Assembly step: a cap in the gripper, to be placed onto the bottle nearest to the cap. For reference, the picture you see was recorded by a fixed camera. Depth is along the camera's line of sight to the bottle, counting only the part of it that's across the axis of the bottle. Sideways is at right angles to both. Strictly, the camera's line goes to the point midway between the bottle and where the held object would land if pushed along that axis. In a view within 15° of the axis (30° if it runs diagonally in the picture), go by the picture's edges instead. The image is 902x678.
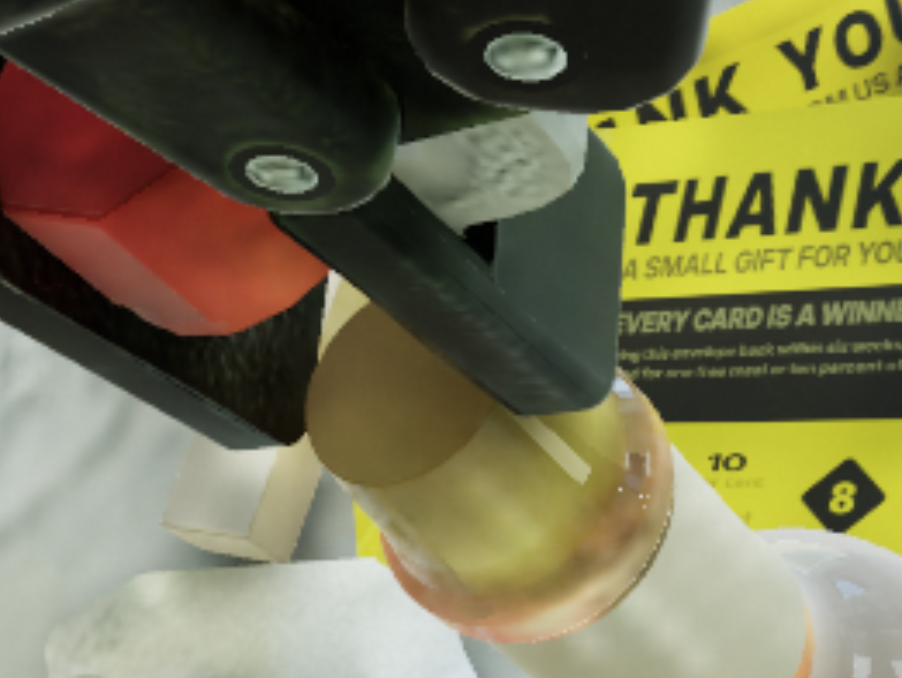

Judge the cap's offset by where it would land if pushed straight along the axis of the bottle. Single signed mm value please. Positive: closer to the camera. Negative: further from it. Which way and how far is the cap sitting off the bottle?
-4

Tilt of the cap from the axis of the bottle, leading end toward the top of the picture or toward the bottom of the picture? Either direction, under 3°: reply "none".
none

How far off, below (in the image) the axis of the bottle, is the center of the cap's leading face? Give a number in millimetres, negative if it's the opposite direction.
-2

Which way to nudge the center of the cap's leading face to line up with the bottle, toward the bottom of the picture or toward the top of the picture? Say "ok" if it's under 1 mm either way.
down
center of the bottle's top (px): (402, 379)
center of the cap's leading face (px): (249, 187)
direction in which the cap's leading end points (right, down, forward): [0.49, 0.39, 0.78]
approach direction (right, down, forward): [0.49, 0.40, 0.77]
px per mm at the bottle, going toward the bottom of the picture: 13.0
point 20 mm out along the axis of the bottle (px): (257, 243)
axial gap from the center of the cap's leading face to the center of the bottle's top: 21 mm
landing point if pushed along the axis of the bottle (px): (397, 331)
